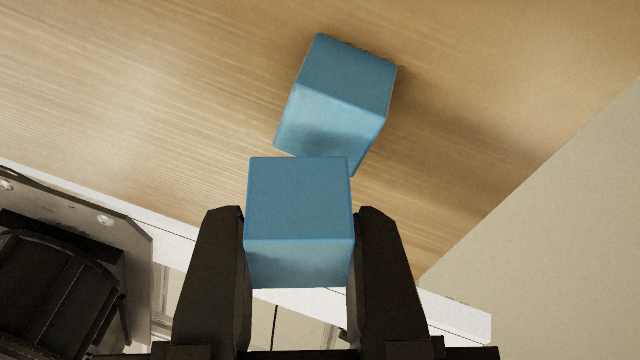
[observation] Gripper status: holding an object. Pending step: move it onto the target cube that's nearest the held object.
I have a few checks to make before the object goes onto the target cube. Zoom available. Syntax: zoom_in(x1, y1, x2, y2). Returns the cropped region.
zoom_in(170, 40, 450, 320)
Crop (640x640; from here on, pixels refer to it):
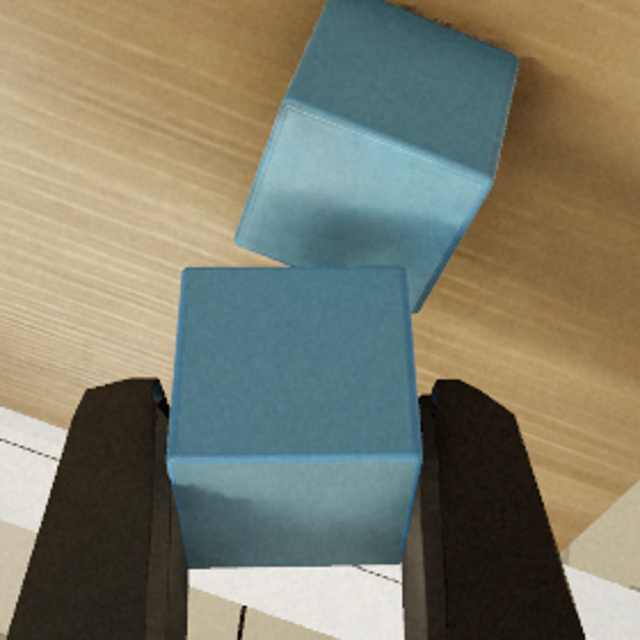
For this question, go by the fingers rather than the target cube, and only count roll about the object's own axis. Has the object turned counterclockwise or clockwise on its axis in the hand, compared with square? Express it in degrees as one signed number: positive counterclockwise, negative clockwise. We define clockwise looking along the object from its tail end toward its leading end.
0.4
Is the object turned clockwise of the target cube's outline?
No.
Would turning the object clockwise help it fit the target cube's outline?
Yes.
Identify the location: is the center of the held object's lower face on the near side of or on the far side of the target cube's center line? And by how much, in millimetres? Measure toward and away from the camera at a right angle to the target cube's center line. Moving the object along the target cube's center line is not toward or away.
Far side, 9.9 mm
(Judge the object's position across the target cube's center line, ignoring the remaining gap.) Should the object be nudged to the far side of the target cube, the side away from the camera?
No
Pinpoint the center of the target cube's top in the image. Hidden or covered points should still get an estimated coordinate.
[353, 218]
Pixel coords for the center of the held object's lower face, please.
[295, 330]
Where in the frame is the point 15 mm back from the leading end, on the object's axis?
[295, 423]
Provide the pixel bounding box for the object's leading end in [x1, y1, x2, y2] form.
[180, 263, 408, 388]
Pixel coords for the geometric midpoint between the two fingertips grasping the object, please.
[295, 394]
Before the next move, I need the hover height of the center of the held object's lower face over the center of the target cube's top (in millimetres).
14.2 mm
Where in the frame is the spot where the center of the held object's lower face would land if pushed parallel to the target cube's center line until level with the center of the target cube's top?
[319, 257]
